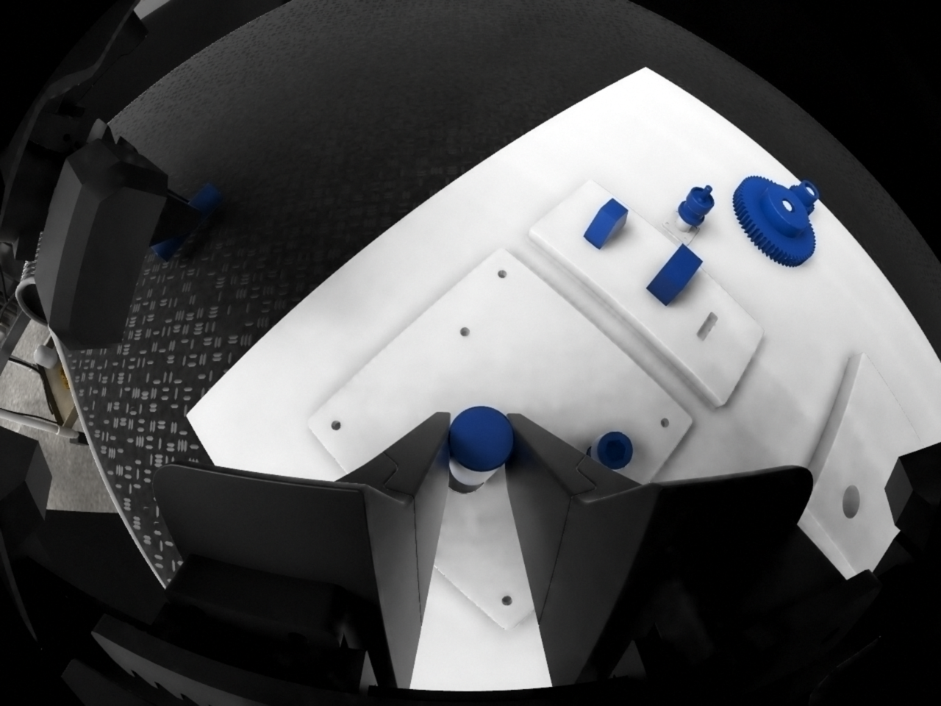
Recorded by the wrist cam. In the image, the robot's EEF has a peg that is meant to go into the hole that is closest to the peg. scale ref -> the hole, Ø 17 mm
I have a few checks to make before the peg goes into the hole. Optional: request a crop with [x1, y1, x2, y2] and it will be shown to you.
[400, 390, 530, 520]
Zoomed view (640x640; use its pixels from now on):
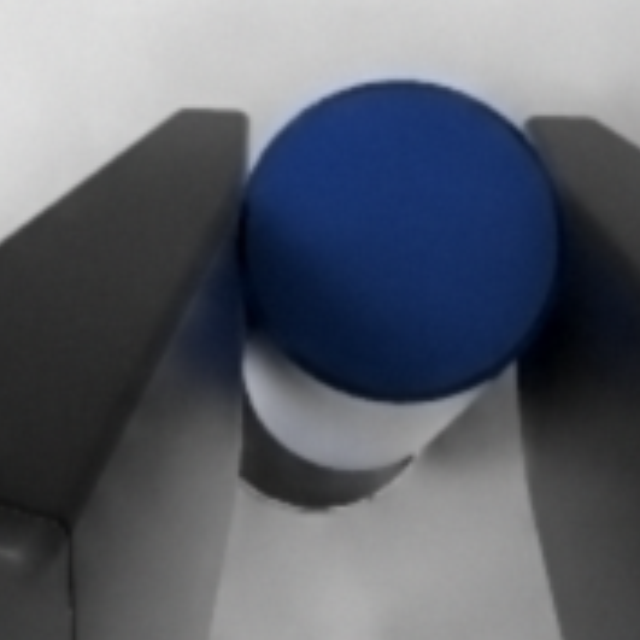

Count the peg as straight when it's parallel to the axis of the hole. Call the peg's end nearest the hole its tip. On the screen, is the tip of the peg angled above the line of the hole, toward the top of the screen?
No

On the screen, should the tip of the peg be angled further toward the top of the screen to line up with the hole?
Yes

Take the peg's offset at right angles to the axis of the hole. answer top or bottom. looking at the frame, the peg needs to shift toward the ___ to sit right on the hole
bottom

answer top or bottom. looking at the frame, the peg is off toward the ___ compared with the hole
top

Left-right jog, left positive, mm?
3 mm

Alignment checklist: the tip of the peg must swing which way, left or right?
right

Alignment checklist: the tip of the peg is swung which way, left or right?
left
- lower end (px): (354, 361)
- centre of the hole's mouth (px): (317, 394)
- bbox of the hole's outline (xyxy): [199, 279, 435, 511]
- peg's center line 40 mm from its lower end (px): (390, 269)
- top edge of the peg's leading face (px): (353, 253)
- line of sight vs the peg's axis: 7°
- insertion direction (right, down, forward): [0.00, 0.32, 0.95]

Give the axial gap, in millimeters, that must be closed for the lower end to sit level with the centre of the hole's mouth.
Hard to tell from nearly end-on: probably 0 to 9 mm. A side view would help.
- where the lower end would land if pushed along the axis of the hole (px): (354, 362)
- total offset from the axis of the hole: 4 mm
